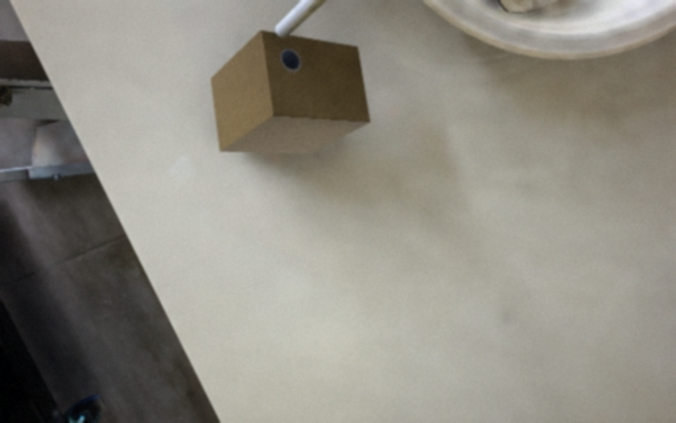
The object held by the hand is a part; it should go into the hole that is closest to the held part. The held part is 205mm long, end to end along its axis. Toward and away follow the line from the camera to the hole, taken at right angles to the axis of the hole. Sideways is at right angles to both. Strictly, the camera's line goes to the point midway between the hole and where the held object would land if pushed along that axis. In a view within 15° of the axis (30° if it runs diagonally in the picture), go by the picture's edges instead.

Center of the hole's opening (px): (290, 60)
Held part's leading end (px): (281, 31)
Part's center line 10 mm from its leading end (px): (297, 16)
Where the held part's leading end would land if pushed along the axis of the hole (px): (273, 38)
